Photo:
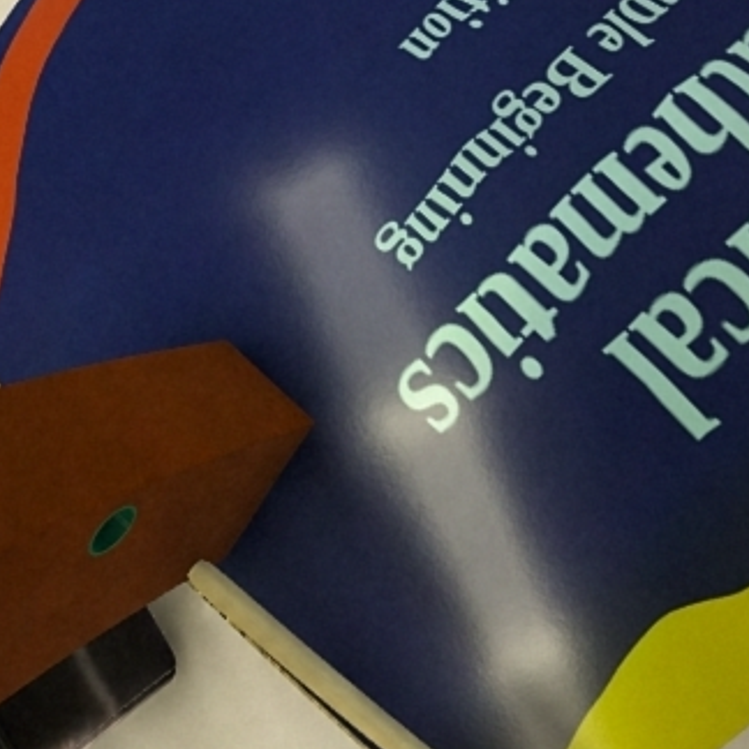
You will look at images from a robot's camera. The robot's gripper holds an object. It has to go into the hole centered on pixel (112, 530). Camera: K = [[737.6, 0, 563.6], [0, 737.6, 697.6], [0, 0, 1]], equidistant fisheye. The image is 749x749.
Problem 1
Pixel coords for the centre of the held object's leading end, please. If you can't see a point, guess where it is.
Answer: (195, 568)
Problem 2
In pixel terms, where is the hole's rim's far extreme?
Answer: (120, 537)
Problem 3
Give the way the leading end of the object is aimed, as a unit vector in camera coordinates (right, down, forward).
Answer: [-0.73, -0.64, -0.26]
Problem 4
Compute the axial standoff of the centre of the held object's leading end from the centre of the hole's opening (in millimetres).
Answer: 6
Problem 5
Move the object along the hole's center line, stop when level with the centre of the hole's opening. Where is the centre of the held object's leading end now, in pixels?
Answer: (168, 542)
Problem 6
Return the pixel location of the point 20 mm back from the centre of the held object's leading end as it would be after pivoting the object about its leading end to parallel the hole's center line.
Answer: (285, 656)
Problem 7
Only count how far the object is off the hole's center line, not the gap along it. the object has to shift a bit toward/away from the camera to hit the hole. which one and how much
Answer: toward, 20 mm
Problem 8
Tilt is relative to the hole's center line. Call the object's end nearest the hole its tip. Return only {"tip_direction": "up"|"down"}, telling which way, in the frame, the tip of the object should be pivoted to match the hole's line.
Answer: {"tip_direction": "up"}
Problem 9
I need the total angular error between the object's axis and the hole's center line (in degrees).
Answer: 4
